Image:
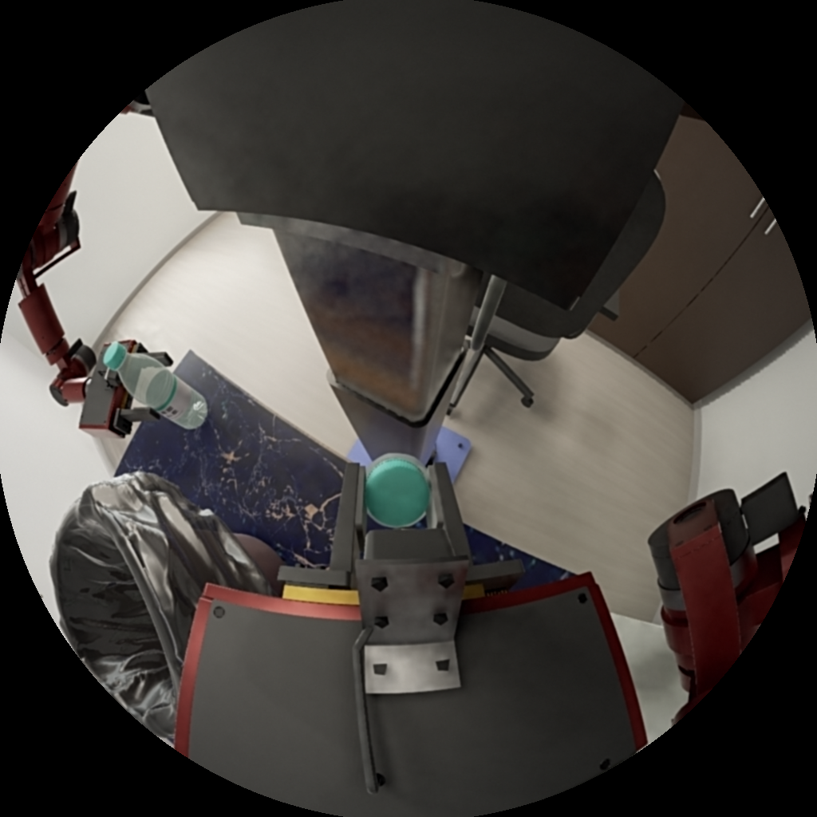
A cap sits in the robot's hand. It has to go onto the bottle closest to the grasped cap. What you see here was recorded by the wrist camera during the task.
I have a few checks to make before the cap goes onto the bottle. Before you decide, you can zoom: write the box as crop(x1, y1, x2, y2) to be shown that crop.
crop(360, 430, 490, 560)
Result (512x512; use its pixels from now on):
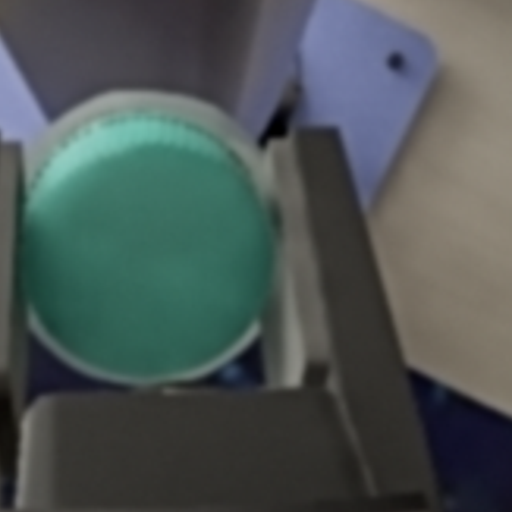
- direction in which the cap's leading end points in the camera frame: [-0.09, 0.01, 1.00]

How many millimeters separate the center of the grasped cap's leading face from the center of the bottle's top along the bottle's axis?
Can't tell exactly from nearly end-on: probably 18 to 37 mm. A side view would help.
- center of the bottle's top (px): (133, 203)
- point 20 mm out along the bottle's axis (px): (126, 186)

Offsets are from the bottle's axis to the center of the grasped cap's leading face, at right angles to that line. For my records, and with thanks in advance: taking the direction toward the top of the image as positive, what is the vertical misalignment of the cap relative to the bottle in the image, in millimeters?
-7.4 mm

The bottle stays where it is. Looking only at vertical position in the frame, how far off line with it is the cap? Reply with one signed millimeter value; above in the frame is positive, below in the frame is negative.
-7.4 mm
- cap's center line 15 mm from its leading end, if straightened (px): (138, 218)
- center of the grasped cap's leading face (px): (143, 230)

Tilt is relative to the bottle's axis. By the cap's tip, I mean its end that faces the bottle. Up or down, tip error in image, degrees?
Up 22°

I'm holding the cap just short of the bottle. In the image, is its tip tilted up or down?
Up
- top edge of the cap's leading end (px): (146, 112)
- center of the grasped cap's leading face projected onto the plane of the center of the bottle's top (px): (149, 248)
